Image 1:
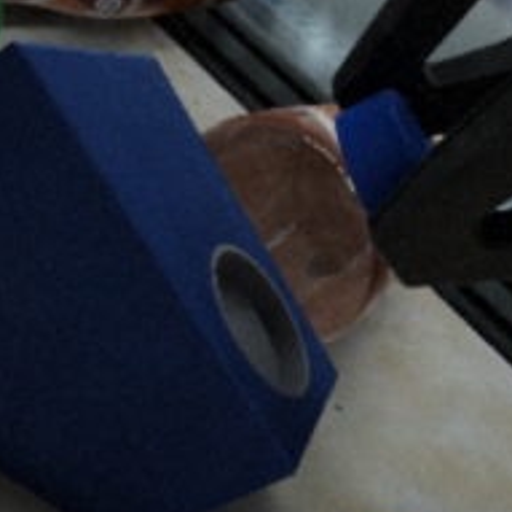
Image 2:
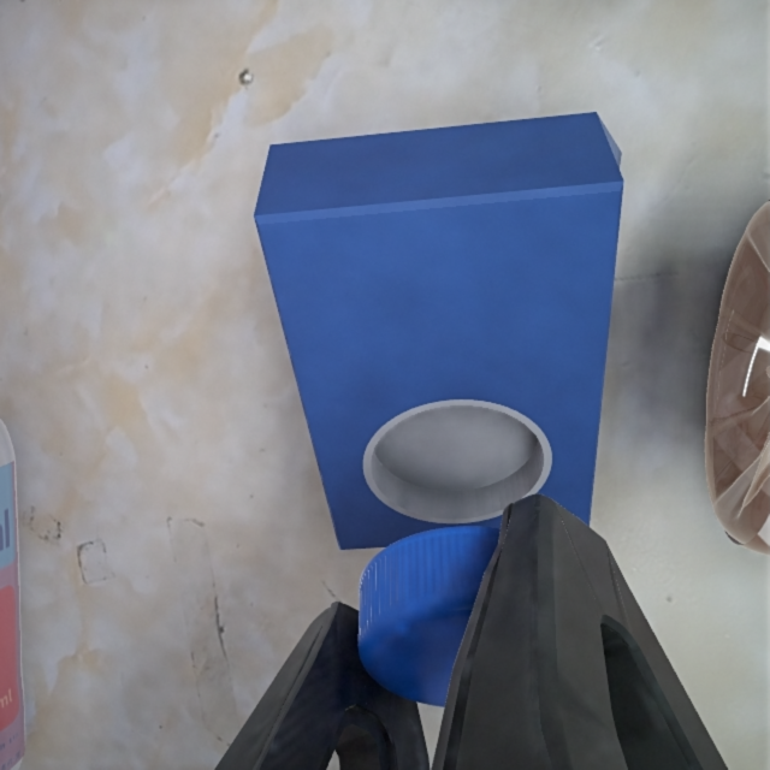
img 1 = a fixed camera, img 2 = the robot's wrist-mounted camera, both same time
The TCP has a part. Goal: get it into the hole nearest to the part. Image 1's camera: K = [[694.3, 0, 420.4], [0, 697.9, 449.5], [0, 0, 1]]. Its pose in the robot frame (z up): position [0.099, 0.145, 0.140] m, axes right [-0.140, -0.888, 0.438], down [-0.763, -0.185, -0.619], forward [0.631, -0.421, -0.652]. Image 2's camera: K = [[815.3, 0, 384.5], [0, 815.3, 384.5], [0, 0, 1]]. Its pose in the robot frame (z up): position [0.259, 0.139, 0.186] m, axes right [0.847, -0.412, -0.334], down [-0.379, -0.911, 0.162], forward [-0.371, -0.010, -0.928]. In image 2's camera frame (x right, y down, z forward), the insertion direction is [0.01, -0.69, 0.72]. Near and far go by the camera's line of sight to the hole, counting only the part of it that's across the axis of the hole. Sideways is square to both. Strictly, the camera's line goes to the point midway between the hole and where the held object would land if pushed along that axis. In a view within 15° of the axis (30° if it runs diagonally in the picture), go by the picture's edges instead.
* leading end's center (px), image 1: (376, 195)
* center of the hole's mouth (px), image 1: (264, 321)
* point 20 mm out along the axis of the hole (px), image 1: (350, 278)
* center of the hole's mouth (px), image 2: (456, 466)
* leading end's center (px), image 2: (466, 589)
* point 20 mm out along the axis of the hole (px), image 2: (463, 562)
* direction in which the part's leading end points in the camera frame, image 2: [0.03, -0.70, 0.71]
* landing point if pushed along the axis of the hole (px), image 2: (454, 422)
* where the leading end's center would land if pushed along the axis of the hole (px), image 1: (233, 271)

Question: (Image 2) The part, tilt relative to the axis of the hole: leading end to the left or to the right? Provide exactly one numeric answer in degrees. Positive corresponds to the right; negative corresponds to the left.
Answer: 1

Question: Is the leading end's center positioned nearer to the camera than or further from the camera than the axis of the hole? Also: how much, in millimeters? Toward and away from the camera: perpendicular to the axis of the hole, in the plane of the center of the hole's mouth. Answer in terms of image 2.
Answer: nearer, 11 mm
